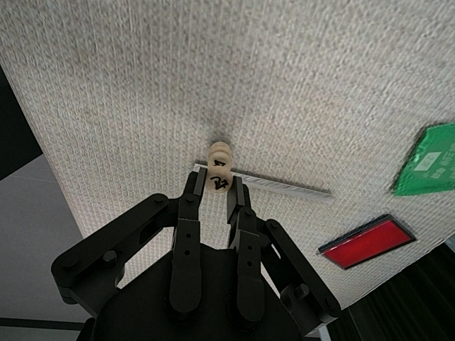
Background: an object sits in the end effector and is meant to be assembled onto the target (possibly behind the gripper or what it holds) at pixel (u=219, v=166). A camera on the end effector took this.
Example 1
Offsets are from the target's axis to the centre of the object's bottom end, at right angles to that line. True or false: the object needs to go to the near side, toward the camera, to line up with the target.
False
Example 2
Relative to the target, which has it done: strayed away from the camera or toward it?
toward
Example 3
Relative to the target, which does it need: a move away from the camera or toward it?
away
